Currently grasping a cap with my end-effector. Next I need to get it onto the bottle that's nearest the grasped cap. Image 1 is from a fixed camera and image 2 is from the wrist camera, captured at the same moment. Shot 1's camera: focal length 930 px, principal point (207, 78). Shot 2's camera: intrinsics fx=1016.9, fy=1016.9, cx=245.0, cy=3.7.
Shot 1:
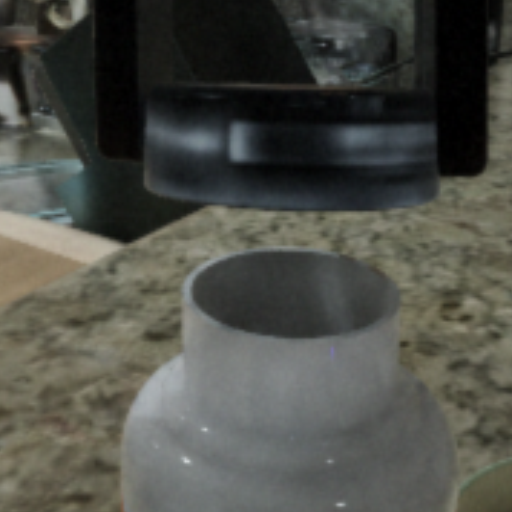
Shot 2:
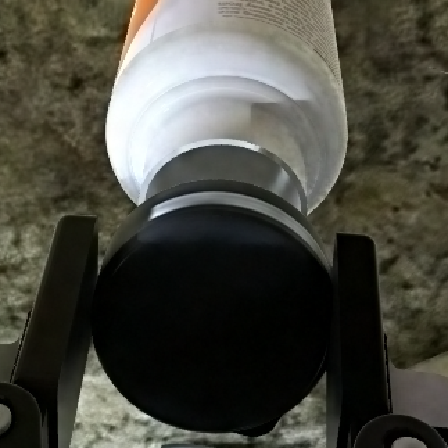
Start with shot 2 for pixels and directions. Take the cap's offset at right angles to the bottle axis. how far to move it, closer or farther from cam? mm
closer, 3.6 mm

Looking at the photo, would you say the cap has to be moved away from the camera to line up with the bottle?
No

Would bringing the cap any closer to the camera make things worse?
No

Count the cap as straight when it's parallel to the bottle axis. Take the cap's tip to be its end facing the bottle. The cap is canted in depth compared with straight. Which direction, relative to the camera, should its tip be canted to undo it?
Toward the camera
